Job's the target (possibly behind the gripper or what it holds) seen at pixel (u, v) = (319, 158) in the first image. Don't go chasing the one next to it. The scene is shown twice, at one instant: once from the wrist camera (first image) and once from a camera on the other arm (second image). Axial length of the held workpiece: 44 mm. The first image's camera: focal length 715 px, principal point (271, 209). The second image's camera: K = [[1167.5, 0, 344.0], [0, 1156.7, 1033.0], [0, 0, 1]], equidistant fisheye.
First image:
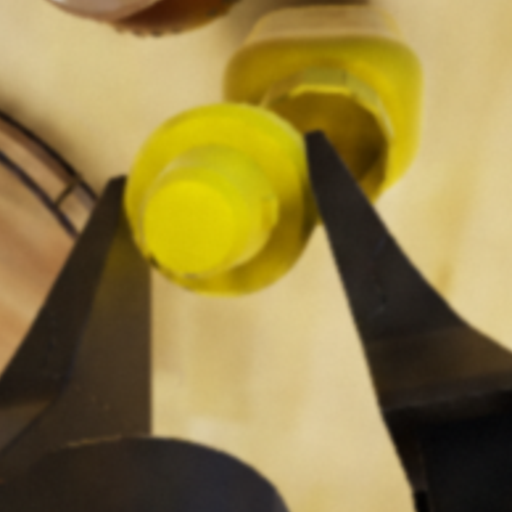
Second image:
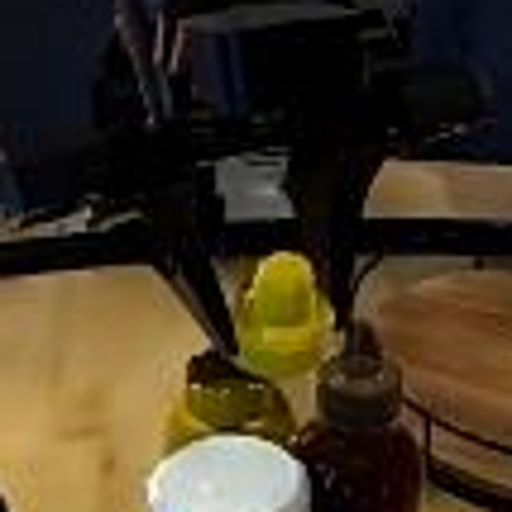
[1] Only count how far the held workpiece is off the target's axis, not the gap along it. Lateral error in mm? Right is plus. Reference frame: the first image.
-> -18.0 mm
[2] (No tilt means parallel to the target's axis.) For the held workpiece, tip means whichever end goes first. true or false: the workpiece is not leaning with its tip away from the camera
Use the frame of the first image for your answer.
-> false
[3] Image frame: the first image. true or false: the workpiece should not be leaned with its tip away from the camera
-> true
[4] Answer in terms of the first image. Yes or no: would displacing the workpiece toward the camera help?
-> Yes
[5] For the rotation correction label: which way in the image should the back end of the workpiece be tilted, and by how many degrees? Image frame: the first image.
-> Right, 5°
